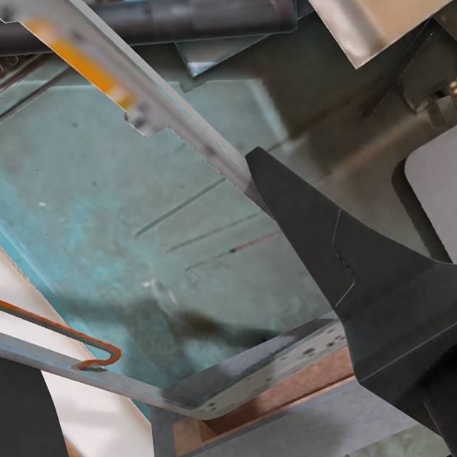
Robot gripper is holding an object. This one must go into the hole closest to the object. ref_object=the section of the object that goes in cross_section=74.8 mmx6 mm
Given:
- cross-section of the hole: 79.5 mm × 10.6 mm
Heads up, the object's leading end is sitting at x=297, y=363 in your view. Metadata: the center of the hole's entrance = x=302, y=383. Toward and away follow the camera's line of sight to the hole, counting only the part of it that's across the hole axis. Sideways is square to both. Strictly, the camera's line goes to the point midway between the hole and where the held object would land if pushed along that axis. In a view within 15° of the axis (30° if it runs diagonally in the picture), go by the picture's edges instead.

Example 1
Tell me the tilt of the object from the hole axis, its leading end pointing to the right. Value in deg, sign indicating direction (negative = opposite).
13

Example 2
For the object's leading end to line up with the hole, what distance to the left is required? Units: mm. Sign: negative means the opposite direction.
2.4

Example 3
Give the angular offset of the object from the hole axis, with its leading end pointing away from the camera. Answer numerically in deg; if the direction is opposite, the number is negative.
8

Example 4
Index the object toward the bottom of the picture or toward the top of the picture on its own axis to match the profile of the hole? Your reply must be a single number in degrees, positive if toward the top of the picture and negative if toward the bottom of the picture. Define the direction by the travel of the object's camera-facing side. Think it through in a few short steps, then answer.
Across its leading end, its midline runs from x=215, y=411 to x=385, y=311
Matched to the hole, that would run from x=215, y=411 to x=385, y=312
So it's rolled about 0°
So: 0

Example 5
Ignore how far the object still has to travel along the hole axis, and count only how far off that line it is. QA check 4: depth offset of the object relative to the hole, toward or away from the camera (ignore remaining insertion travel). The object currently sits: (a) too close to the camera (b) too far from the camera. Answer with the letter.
b

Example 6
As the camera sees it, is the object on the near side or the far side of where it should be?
the far side
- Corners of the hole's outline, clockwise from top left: x=197, y=416, x=404, y=323, x=416, y=347, x=201, y=443
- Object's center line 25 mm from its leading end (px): x=258, y=342
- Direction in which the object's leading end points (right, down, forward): [0.50, 0.39, 0.78]
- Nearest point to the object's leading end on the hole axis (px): x=292, y=369
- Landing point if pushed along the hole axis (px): x=306, y=377
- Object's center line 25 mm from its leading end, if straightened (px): x=267, y=322
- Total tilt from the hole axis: 16 degrees
